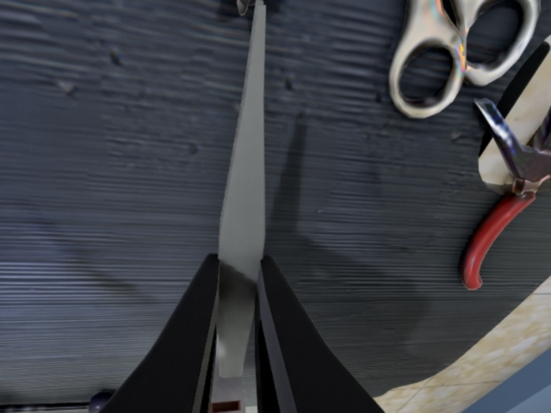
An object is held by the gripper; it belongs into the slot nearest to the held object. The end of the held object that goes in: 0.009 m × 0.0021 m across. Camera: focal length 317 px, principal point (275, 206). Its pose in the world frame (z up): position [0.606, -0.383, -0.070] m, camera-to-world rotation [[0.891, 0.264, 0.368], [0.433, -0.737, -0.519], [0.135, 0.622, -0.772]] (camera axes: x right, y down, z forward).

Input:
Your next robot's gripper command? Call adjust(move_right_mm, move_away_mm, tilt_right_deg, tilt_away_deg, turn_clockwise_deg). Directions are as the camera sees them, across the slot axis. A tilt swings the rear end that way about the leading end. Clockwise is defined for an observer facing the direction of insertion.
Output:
adjust(-0.7, -3.6, 1, 0, -2)
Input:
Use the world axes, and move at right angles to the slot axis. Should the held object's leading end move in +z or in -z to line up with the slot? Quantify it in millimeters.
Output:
+z, 3.5 mm
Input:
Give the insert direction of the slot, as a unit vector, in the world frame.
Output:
[0.31, -0.95, 0.00]
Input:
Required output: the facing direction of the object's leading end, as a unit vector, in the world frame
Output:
[0.32, -0.95, 0.00]
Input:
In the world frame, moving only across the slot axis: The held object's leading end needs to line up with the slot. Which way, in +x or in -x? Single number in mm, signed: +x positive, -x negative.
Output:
-1.1
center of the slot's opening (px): (225, 406)
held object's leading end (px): (230, 374)
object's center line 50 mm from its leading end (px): (237, 289)
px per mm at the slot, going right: 2.6
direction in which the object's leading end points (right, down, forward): [-0.12, 0.78, 0.61]
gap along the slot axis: 19.2 mm
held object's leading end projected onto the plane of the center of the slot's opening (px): (228, 396)
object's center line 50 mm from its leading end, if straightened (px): (239, 288)
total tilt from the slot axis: 0.9°
